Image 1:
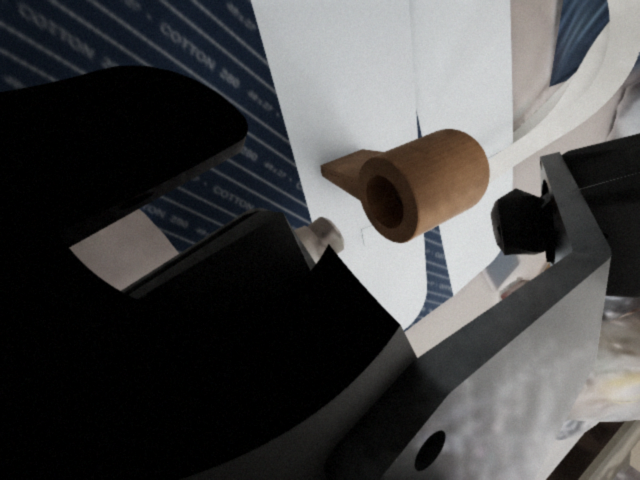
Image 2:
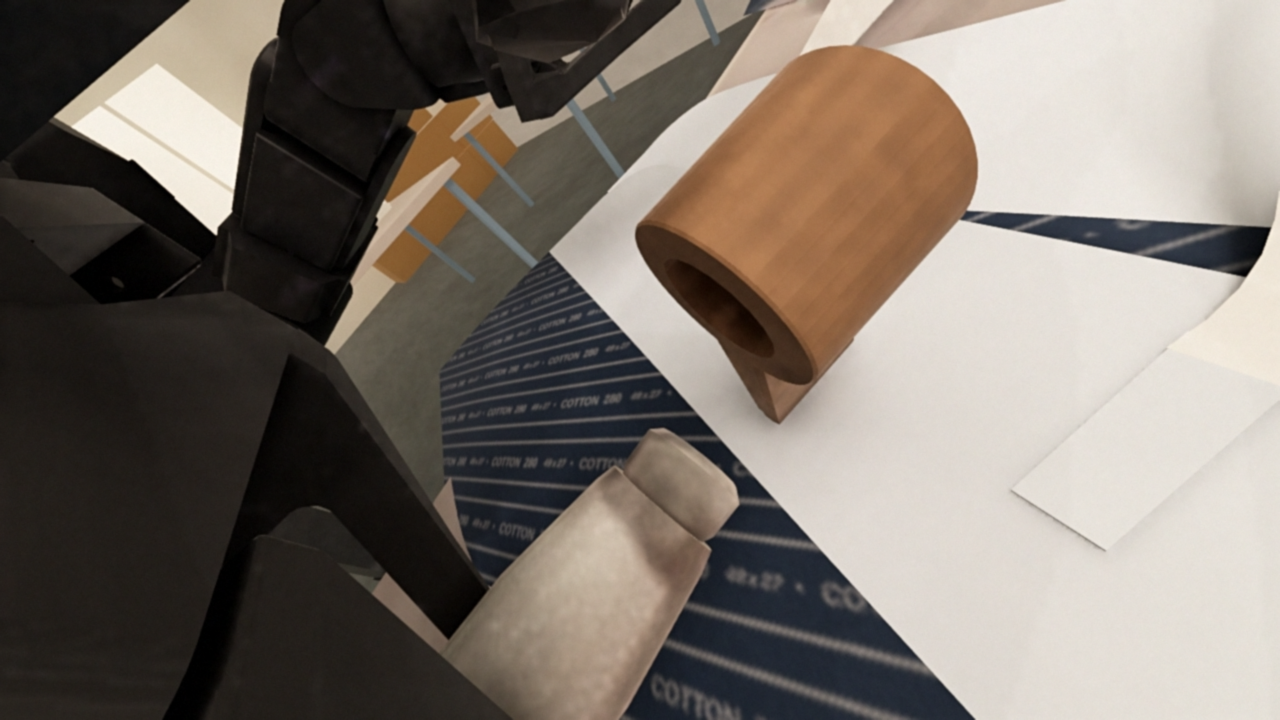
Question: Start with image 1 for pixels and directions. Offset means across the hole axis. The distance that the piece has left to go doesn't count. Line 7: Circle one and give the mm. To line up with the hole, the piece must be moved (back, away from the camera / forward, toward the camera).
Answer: Forward, toward the camera, 17.6 mm
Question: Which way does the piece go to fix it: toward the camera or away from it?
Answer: Toward the camera, 17.6 mm.
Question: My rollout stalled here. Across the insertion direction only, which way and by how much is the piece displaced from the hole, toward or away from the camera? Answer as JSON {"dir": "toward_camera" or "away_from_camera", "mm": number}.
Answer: {"dir": "away_from_camera", "mm": 17.6}
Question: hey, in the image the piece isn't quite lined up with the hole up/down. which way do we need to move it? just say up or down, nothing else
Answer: up
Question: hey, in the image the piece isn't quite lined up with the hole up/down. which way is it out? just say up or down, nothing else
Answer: down
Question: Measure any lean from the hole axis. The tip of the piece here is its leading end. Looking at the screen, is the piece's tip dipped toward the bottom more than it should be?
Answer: No
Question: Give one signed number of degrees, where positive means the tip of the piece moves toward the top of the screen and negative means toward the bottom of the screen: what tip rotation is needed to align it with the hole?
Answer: -10
